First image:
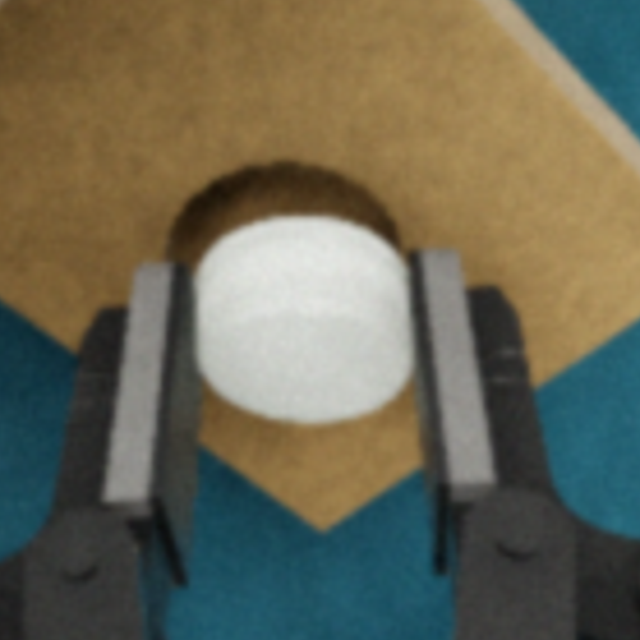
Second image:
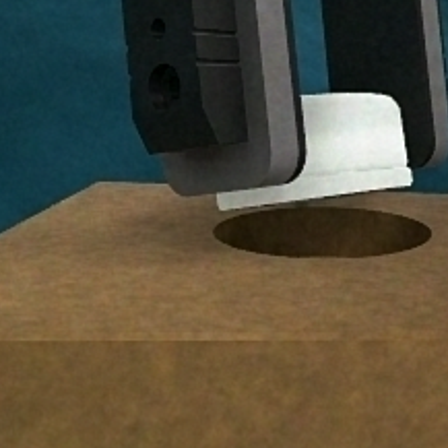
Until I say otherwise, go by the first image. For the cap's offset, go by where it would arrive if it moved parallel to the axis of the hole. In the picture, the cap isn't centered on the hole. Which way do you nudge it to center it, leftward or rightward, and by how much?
Leftward, 2.7 mm

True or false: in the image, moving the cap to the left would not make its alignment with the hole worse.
True

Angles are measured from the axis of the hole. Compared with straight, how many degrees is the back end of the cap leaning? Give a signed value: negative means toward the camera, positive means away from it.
+15°

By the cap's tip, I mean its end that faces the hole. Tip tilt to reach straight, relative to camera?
15° away from the camera.

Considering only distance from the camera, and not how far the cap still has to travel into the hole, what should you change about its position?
Move it farther from the camera

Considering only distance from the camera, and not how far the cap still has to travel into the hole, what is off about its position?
It is too close to the camera
